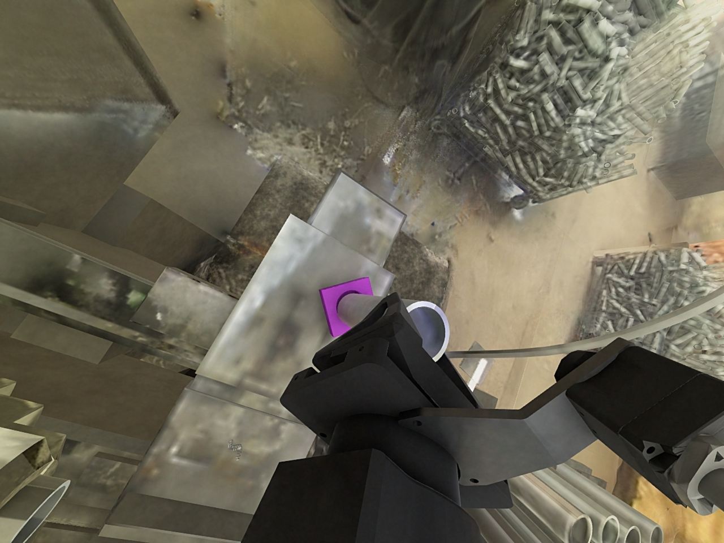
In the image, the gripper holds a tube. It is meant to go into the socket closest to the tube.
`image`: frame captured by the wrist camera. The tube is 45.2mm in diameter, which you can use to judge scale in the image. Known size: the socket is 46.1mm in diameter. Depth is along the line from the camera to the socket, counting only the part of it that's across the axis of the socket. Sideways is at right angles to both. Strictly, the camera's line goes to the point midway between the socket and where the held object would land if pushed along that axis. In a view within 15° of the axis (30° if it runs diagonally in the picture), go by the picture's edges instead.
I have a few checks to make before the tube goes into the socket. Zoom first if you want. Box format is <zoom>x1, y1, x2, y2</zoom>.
<zoom>300, 270, 400, 370</zoom>
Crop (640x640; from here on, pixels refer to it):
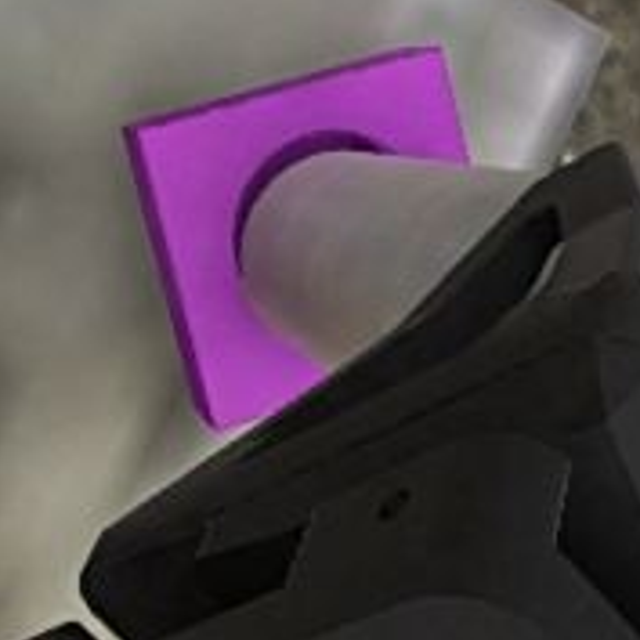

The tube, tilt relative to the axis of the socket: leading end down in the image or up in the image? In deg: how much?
1.1 deg down

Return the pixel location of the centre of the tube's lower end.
(341, 254)

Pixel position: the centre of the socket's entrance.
(334, 233)

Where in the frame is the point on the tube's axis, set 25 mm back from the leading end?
(377, 266)

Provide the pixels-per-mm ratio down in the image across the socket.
4.6

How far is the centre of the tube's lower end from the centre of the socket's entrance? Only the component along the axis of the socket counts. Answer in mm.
Can't tell exactly from this far: roughly 0 to 15 mm. A closer look would settle it.

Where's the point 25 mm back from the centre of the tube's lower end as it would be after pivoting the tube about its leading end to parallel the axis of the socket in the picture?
(376, 268)

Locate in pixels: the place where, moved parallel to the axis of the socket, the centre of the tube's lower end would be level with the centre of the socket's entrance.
(336, 252)

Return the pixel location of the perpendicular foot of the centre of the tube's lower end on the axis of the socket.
(339, 234)
